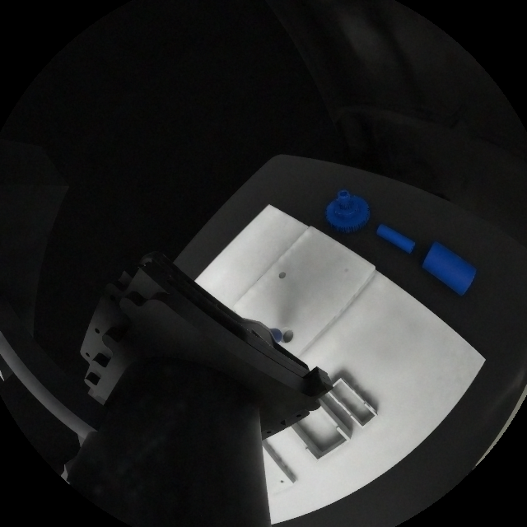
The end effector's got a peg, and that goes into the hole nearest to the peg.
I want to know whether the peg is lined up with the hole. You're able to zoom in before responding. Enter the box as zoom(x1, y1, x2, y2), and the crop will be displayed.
zoom(230, 260, 330, 360)
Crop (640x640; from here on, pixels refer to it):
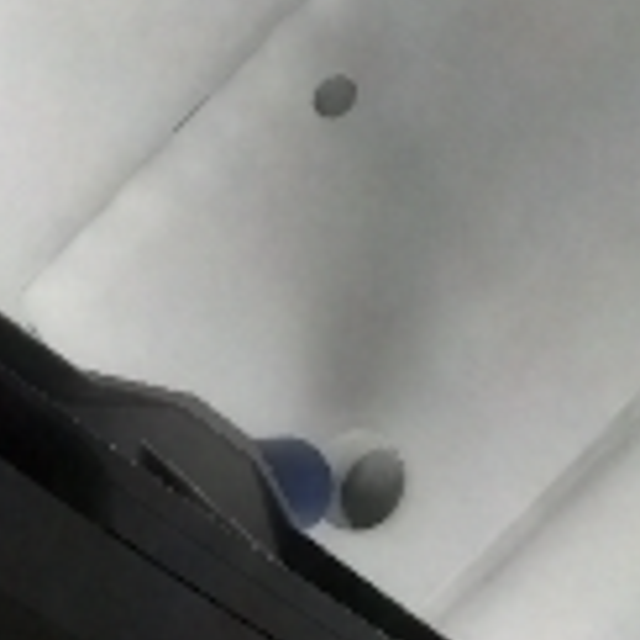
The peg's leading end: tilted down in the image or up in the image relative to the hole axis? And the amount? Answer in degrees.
Can't tell exactly from this view: somewhere between 28 deg up and 5 deg down. I'd look again from closer, or from another side.
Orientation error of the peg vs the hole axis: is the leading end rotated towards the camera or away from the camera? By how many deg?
Unclear from this view: somewhere between 1 deg away and 34 deg away. I'd look again from closer, or from another side.
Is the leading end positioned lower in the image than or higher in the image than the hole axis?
Lower
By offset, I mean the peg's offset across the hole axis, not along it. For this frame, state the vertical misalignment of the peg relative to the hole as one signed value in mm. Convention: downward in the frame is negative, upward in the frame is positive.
-5.1 mm
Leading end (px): (287,485)
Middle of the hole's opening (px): (356,480)
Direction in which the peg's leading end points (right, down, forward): [0.44, 0.26, 0.86]
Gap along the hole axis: 19.7 mm
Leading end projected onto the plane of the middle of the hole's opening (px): (335,504)
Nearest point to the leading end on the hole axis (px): (310,459)
